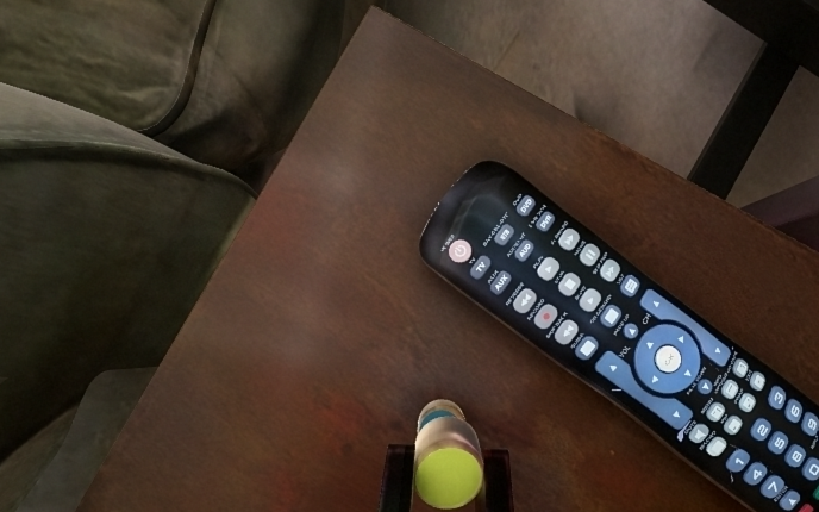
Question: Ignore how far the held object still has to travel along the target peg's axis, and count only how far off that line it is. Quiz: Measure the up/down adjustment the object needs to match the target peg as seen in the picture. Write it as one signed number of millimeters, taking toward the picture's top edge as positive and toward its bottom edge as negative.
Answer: -2 mm
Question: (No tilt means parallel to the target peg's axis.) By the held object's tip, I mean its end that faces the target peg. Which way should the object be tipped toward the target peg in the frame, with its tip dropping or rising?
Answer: dropping
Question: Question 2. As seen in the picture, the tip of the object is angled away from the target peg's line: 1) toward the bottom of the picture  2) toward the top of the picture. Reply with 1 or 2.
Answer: 2
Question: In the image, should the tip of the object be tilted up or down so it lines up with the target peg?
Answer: down
